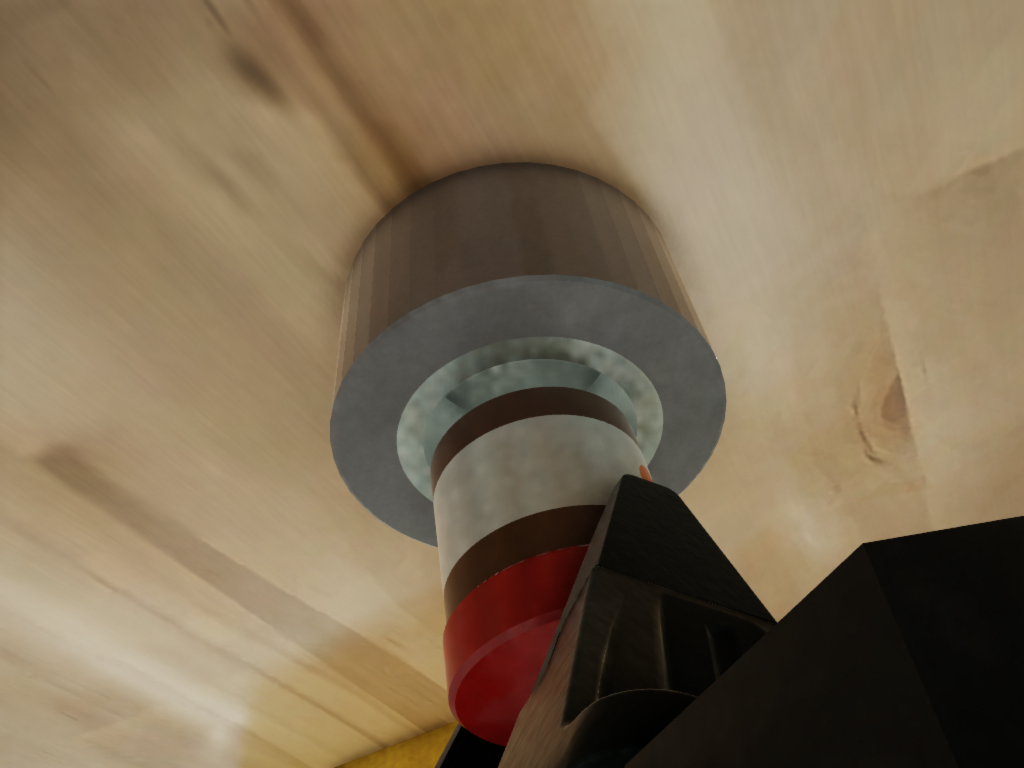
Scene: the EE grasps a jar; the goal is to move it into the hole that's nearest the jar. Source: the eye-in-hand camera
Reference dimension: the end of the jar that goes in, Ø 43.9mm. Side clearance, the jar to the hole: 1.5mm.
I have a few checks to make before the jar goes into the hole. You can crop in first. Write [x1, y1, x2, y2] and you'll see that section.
[320, 210, 780, 670]
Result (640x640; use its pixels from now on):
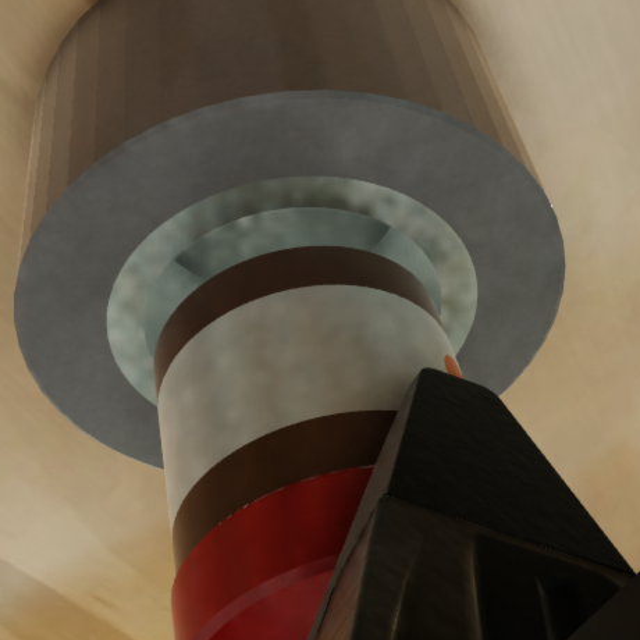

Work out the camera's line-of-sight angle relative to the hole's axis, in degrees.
47

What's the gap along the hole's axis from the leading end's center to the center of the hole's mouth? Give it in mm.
5.5 mm

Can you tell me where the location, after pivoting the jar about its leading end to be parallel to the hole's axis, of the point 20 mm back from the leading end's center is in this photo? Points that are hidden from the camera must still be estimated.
(311, 451)

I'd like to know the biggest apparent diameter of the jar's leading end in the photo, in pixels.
280

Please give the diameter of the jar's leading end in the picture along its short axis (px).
190

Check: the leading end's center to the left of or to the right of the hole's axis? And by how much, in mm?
0.2 mm left

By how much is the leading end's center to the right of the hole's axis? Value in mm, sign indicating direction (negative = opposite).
-0.2

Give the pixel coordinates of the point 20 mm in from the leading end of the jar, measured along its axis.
(321, 448)

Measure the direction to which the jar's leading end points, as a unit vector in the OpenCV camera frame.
[-0.16, -0.65, 0.74]

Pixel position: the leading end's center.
(296, 345)

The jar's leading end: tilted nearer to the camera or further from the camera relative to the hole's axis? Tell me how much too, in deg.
0 degrees

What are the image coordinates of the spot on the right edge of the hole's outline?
(441, 299)

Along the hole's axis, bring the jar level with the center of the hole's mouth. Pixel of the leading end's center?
(292, 319)

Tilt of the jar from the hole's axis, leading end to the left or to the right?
left

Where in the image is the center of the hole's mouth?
(293, 321)
